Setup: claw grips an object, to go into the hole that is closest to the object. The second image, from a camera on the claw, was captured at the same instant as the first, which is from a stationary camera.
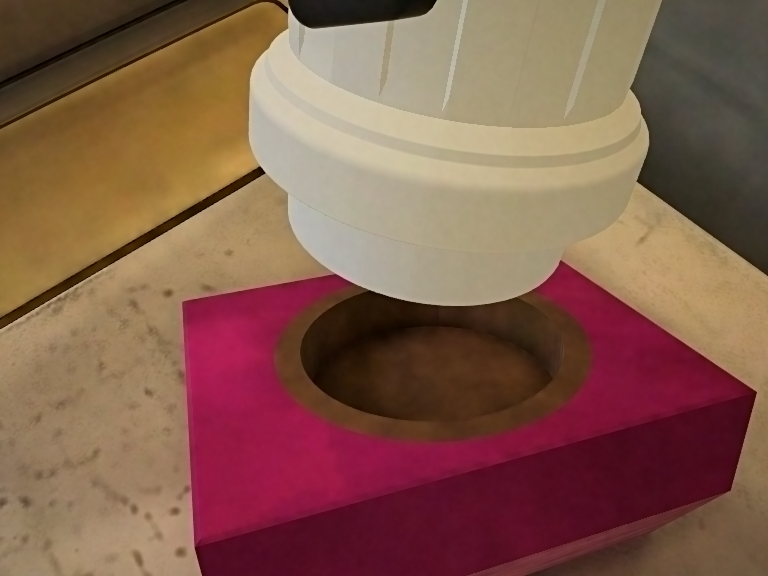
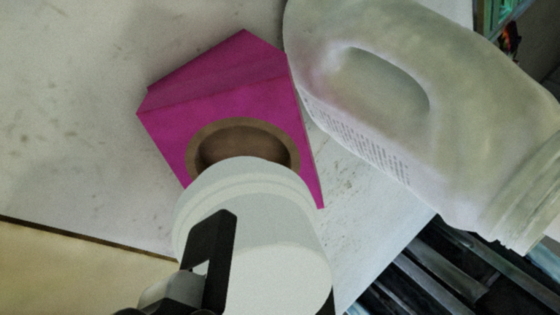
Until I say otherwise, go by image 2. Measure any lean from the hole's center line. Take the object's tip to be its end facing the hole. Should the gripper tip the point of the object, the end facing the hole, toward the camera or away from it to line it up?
Toward the camera
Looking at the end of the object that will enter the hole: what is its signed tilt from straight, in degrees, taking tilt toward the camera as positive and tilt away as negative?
-11°
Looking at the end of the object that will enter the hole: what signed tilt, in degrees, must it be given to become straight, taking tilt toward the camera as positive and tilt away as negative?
11°
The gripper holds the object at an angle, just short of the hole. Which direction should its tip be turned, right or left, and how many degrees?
Right, 11 degrees
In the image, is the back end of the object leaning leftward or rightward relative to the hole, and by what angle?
Rightward, 11°
